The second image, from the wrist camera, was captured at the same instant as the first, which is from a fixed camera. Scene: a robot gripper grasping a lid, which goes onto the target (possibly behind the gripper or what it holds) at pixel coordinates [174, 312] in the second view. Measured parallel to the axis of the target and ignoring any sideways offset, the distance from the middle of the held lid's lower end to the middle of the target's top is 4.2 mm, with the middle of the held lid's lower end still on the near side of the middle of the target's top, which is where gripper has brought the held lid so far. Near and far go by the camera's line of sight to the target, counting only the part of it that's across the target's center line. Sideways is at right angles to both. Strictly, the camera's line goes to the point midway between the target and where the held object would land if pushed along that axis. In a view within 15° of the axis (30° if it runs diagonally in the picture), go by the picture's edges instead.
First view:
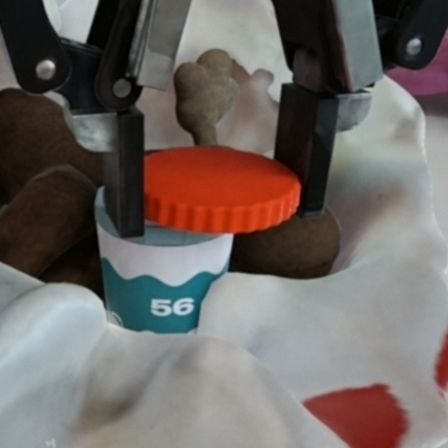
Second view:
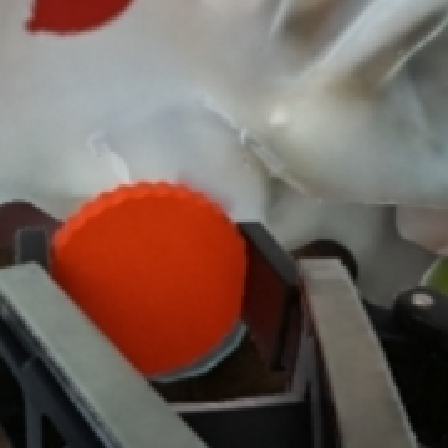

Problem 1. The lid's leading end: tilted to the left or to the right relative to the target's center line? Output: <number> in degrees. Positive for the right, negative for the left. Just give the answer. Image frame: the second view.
+1

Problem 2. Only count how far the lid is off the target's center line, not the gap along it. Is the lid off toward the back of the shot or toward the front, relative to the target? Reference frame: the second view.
Toward the front

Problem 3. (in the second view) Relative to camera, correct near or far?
Far
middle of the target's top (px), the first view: [165, 196]
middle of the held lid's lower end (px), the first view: [209, 197]
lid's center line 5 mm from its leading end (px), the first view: [209, 182]
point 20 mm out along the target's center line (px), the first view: [166, 137]
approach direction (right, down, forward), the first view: [0.03, 0.90, 0.44]
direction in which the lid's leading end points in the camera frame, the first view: [0.02, 0.90, 0.43]
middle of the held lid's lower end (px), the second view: [145, 276]
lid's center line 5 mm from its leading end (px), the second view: [148, 286]
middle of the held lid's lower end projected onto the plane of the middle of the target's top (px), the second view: [141, 269]
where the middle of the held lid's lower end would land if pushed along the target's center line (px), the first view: [208, 210]

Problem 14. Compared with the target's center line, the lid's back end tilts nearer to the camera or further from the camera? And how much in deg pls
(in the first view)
1 degree further

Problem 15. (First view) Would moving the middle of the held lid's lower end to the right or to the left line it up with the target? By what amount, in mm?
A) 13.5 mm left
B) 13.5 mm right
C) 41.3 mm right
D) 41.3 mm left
A

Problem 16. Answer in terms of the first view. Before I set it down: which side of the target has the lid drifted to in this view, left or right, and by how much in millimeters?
Right, 13.5 millimeters
